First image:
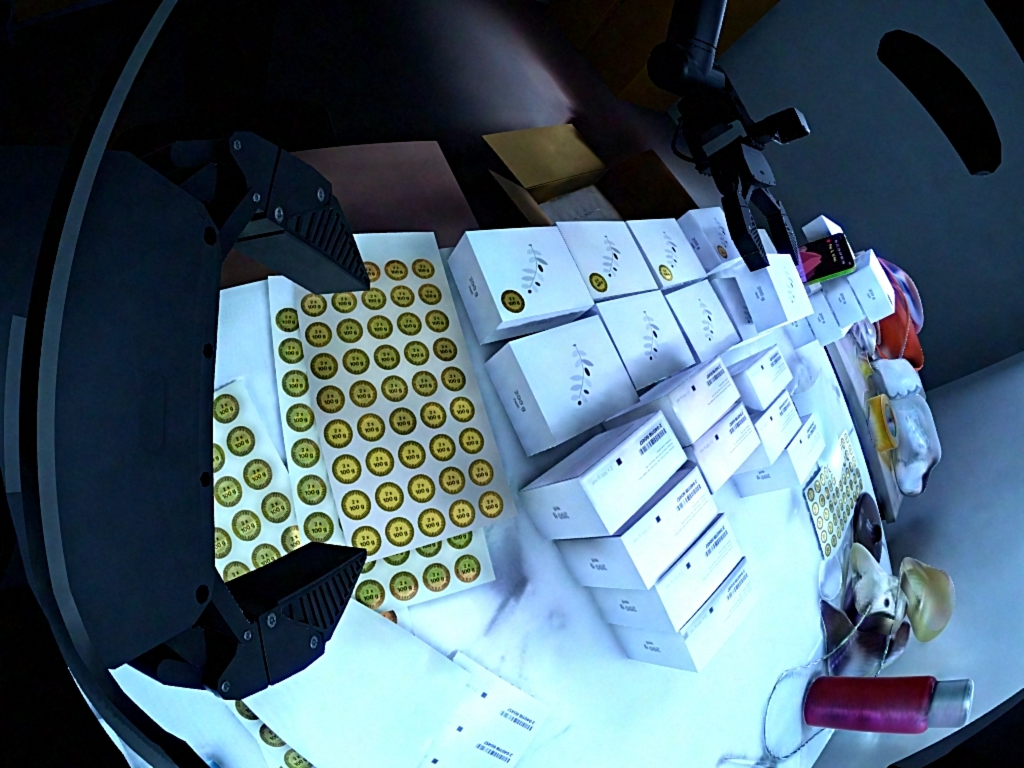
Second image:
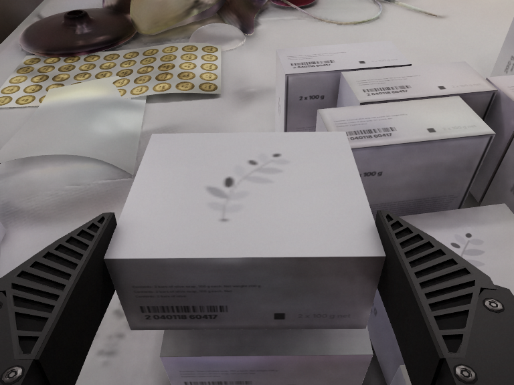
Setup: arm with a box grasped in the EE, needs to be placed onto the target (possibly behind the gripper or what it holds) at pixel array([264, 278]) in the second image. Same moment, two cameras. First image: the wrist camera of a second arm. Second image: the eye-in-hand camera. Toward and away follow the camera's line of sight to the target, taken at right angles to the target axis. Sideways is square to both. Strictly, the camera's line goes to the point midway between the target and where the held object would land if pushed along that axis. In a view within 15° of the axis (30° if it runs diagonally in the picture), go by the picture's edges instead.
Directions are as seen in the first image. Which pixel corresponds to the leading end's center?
(761, 297)

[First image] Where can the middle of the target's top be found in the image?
(746, 305)

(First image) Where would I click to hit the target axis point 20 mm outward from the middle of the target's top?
(757, 299)

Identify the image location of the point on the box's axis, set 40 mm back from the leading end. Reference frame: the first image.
(785, 286)

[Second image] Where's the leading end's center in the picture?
(249, 254)

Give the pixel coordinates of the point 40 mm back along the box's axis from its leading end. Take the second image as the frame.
(247, 194)

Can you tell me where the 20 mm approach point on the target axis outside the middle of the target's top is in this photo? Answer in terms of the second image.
(264, 256)

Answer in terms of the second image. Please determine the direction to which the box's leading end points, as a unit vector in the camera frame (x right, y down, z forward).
[0.01, 0.77, 0.63]

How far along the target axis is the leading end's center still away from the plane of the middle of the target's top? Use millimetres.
22.7 mm

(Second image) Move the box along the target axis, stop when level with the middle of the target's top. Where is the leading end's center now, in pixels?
(251, 279)

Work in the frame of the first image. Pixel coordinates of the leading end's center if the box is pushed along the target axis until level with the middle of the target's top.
(748, 305)

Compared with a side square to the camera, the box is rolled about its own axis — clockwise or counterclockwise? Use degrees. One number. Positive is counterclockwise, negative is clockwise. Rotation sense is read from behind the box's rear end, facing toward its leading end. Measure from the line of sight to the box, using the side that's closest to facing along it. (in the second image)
-3

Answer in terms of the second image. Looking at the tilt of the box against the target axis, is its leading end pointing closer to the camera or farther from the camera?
closer

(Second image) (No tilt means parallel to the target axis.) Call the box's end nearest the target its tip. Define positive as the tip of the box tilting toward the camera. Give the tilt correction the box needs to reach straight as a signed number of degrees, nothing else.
-4

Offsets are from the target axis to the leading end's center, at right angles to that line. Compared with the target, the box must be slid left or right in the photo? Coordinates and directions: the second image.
Right

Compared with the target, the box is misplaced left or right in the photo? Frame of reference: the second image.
Left
